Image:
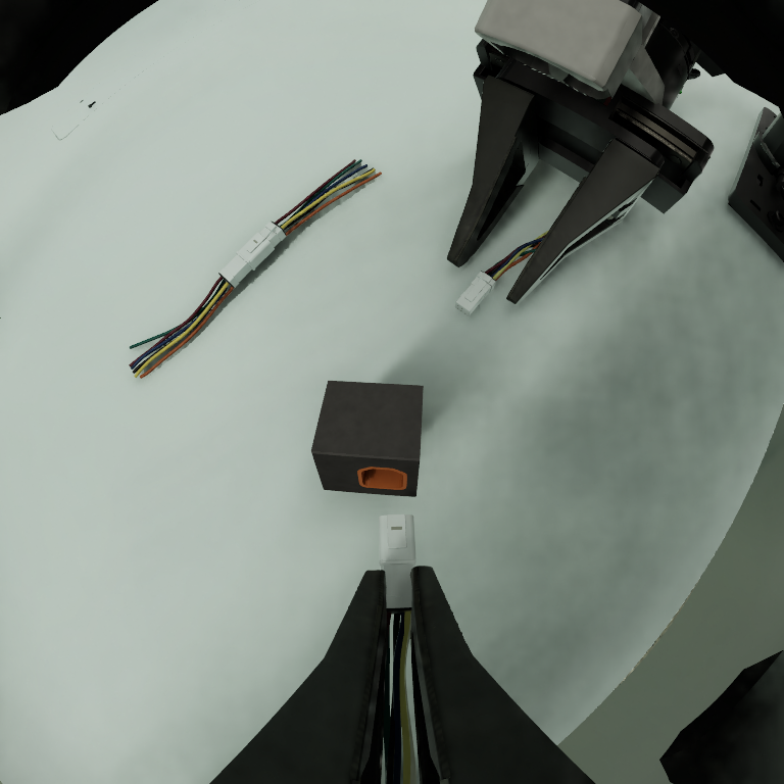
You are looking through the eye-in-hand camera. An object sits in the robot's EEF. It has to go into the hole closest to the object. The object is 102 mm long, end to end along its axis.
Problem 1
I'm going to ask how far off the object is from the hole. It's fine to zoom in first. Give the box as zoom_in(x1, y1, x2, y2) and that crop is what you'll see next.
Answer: zoom_in(290, 390, 510, 610)
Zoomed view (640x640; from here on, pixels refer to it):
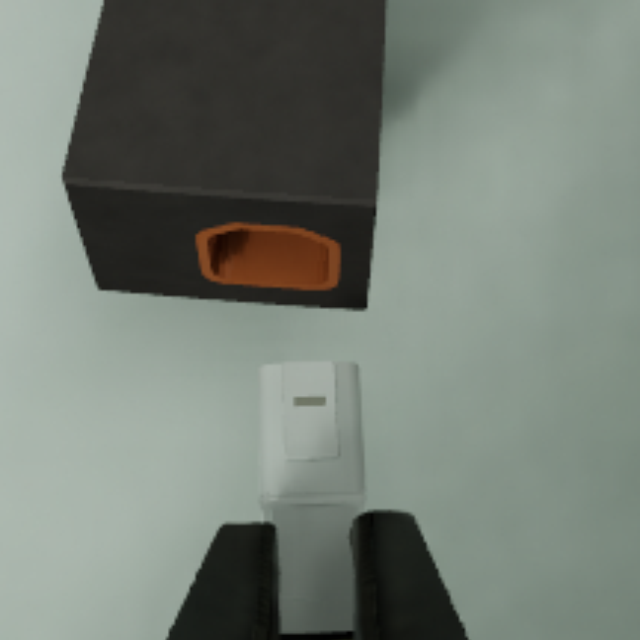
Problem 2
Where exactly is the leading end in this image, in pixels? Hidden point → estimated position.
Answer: (308, 377)
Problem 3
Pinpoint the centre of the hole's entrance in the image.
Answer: (268, 260)
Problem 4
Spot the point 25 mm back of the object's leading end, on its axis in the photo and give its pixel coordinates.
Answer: (317, 627)
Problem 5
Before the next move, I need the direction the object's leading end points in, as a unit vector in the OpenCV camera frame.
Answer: [-0.03, -0.77, 0.64]
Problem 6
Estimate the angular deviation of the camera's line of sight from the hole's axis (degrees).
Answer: 62 degrees
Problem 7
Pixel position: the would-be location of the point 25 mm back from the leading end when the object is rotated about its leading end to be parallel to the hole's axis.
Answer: (286, 625)
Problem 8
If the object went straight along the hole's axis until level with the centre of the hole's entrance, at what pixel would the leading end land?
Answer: (315, 292)
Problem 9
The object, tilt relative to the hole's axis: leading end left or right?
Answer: left
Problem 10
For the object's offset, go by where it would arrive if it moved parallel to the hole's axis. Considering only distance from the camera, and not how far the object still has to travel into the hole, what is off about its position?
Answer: It is too far from the camera
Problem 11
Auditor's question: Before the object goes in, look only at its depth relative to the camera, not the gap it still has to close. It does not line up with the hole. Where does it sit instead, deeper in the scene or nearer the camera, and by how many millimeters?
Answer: Deeper in the scene, 6 mm
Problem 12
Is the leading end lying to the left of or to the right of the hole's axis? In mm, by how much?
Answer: right, 5 mm
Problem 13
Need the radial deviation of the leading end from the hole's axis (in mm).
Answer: 8 mm
